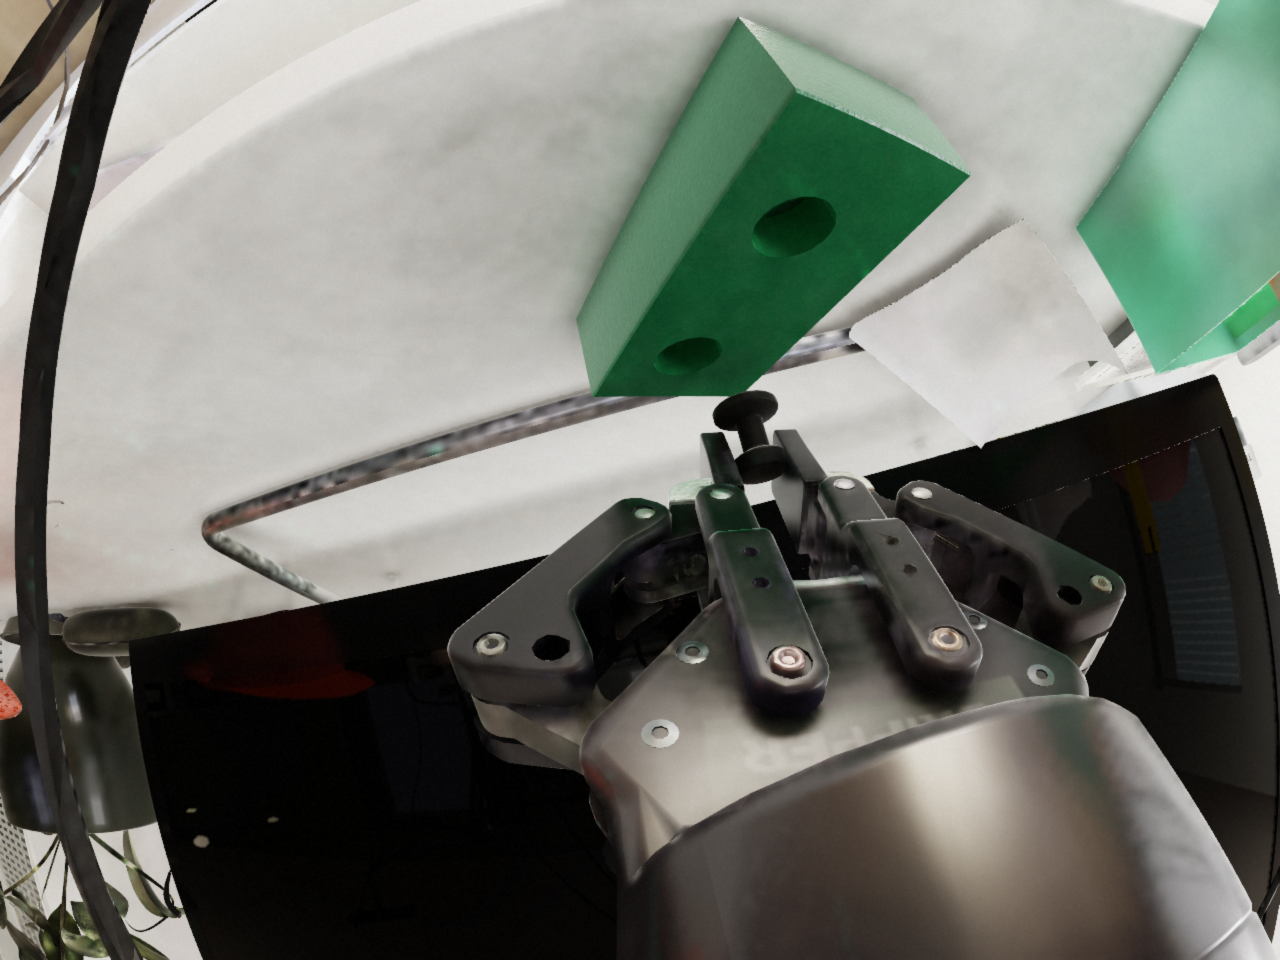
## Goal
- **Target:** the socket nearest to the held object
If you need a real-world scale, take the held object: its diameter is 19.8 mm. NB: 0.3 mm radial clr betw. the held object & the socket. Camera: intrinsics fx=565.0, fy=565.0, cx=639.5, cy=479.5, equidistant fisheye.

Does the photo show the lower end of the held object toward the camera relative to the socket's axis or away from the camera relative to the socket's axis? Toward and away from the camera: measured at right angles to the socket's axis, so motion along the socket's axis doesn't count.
away
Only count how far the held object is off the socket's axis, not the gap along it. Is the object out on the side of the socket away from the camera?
Yes
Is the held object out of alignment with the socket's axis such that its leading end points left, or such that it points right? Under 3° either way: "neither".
neither
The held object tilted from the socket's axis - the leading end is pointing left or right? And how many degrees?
right, 1.0°
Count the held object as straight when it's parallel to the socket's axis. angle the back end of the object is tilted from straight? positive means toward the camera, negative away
+4.2°
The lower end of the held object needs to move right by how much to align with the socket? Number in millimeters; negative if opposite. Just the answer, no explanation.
-11.4
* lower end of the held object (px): (744, 406)
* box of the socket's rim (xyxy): [654, 337, 721, 375]
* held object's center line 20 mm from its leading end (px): (761, 467)
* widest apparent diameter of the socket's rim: 69 px
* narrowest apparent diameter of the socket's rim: 33 px
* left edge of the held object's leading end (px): (711, 415)
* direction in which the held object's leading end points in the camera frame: [-0.18, -0.91, 0.37]
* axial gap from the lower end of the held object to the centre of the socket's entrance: 16.1 mm
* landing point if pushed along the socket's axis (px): (729, 360)
